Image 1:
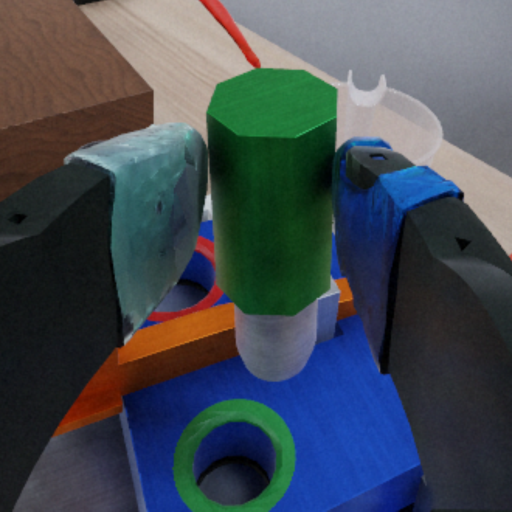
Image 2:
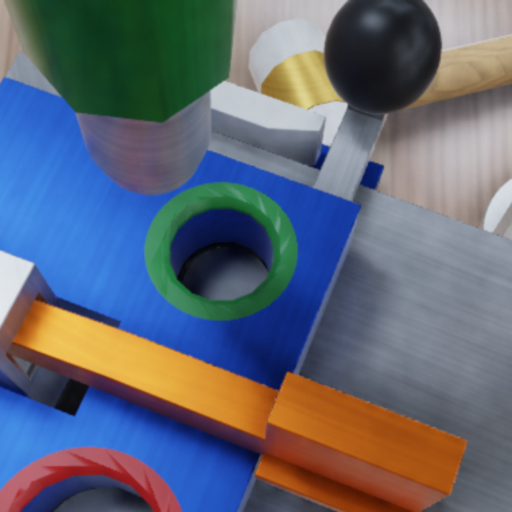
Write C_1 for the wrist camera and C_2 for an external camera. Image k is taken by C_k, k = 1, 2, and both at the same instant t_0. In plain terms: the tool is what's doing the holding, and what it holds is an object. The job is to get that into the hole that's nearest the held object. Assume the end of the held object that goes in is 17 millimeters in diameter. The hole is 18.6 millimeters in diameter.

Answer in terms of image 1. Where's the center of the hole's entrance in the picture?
(235, 456)

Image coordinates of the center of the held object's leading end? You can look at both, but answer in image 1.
(276, 351)

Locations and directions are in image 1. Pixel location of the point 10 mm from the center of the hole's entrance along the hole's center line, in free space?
(237, 427)

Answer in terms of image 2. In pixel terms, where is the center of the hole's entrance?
(221, 249)

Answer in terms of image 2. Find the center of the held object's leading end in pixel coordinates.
(150, 149)

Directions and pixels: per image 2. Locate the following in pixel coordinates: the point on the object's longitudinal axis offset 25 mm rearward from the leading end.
(131, 21)

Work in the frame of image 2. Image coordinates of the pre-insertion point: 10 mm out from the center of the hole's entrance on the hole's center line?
(218, 220)

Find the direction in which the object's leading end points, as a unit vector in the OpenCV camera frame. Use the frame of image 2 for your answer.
[-0.08, 0.24, 0.97]

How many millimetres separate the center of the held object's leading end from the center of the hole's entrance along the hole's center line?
27.3 mm

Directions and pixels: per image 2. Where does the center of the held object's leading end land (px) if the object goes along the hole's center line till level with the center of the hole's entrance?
(171, 242)

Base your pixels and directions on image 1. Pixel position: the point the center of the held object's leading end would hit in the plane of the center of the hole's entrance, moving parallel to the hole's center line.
(268, 432)

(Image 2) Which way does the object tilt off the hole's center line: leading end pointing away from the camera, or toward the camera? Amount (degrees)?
Away, 4°

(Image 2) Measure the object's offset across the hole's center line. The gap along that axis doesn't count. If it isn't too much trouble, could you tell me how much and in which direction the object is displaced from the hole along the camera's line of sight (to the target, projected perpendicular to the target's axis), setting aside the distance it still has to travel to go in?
2.7 mm away from the camera

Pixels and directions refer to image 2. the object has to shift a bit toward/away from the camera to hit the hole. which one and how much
toward, 2.7 mm

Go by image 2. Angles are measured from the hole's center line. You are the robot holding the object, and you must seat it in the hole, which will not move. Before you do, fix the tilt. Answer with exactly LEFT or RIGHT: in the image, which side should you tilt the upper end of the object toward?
LEFT

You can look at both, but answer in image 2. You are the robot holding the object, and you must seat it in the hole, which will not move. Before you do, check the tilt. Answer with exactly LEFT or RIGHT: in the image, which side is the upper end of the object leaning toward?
RIGHT

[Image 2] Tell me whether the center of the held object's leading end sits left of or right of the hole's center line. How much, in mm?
Left, 8.5 mm

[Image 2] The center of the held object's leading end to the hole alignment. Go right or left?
Right
